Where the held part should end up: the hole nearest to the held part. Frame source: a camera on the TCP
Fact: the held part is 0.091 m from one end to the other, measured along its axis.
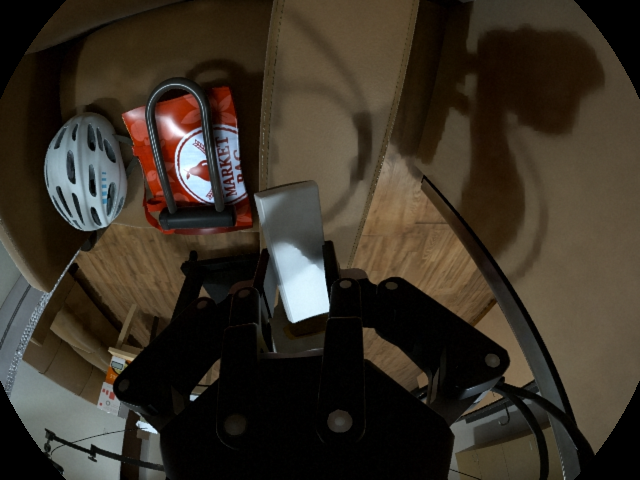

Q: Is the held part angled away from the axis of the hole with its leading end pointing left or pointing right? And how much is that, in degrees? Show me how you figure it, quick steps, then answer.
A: Leading end at [310, 314]
50 mm back along its center line: [298, 255]
If it were straight, that would be at [320, 264]
The difference has a component of 23.8 px left
At about 1.82 px/mm, that's 23.8 / 1.82 = 13.1 mm
Its tail end leans asin(13.1 / 50) = 15° that way, so its leading end points right
=> right, 15°
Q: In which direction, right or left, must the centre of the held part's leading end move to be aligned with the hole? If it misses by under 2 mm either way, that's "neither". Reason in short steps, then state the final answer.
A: Leading end at [310, 314], hole at [312, 325]
Gap along the axis ≈ 17.1 mm
Pushed straight in, it lands at [308, 326]
Its miss has a component of 3.9 px left
Scale that way ≈ 1.34 px/mm
Offset = 3.9 / 1.34 = 2.9 mm
=> right
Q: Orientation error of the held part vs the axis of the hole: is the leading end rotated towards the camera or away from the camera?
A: towards
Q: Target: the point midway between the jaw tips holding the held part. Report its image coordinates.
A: [299, 258]
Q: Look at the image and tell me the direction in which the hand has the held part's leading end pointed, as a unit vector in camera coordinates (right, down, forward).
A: [0.11, 0.85, 0.52]
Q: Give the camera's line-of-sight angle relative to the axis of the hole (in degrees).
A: 30°
